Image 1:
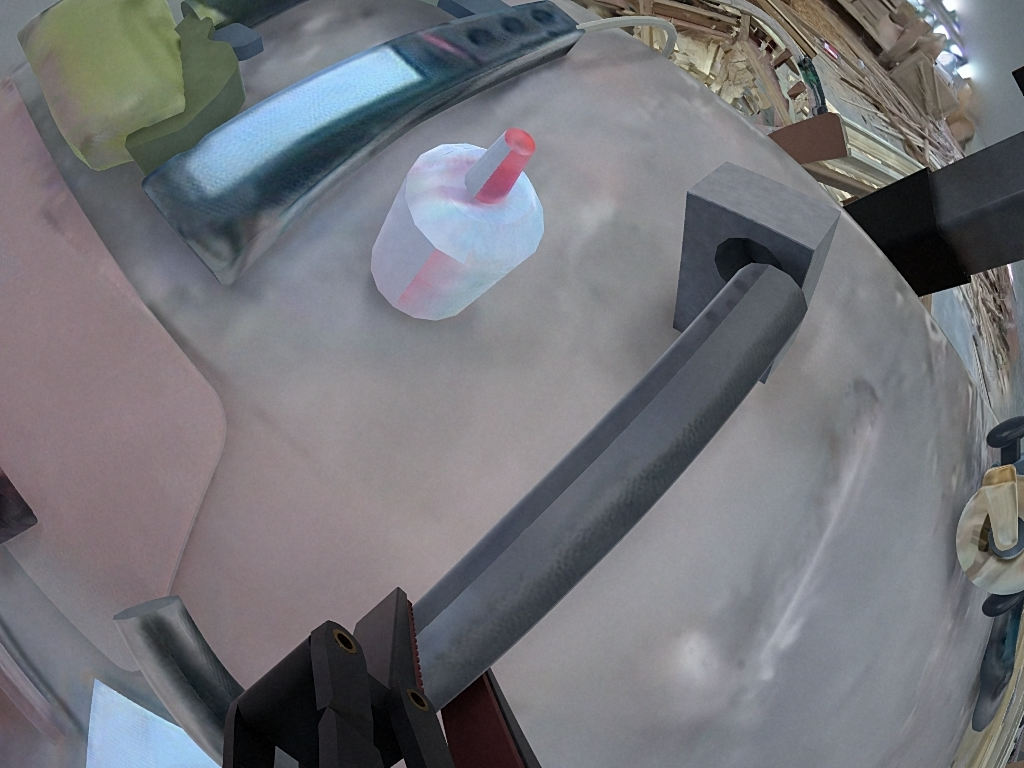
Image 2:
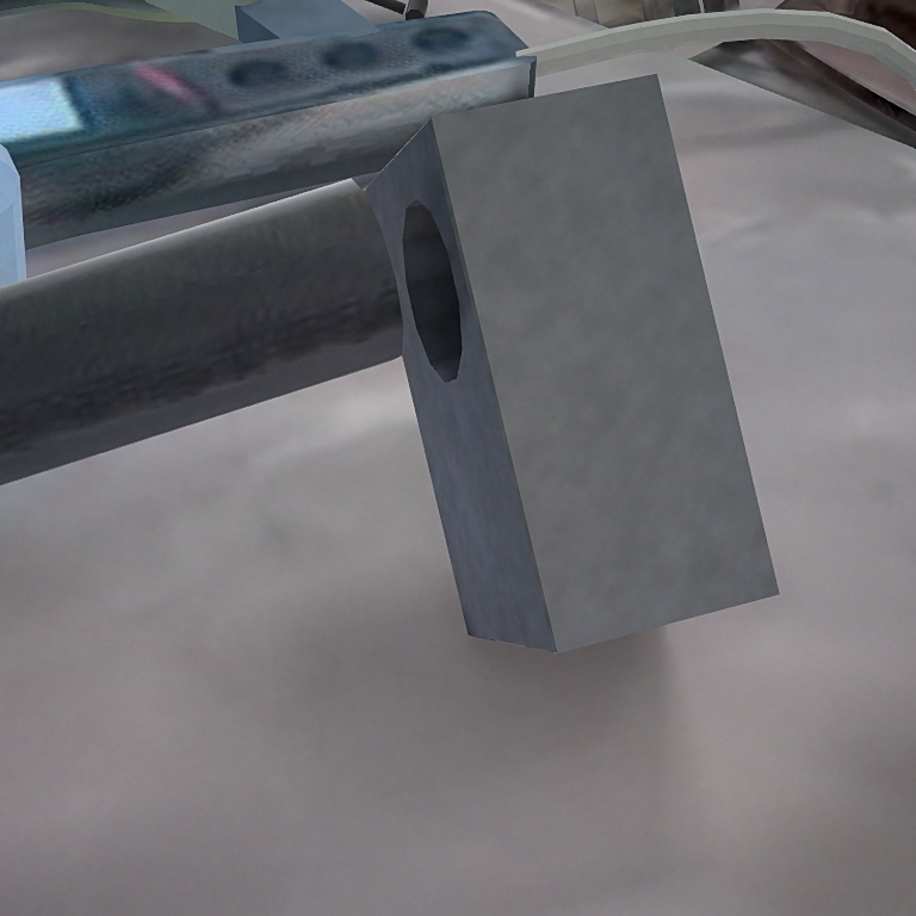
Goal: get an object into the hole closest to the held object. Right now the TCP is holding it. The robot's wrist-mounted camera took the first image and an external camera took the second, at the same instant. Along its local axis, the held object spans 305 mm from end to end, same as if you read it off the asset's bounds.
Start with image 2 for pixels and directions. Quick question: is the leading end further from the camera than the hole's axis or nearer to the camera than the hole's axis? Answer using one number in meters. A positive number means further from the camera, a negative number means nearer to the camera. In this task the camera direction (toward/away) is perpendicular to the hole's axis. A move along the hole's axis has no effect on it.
-0.0177
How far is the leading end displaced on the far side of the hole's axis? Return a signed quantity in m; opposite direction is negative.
-0.0177
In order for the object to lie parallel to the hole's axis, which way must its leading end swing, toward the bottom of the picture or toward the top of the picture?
Down
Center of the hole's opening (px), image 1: (749, 269)
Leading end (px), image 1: (771, 294)
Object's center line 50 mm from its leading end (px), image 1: (715, 364)
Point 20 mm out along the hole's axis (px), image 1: (730, 290)
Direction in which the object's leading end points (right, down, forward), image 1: [0.71, -0.66, 0.23]
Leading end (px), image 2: (375, 269)
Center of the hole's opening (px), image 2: (431, 292)
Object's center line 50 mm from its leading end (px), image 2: (114, 351)
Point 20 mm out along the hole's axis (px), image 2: (333, 313)
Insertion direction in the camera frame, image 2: [0.95, -0.23, 0.23]
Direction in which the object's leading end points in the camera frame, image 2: [0.93, -0.32, 0.21]
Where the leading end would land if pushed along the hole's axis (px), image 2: (445, 255)
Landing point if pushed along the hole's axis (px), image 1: (782, 279)
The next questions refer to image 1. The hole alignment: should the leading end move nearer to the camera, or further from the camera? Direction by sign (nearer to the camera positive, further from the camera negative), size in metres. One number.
-0.0102
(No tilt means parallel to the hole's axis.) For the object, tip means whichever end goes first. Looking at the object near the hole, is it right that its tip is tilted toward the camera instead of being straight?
Yes
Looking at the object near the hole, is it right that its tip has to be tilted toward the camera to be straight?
No
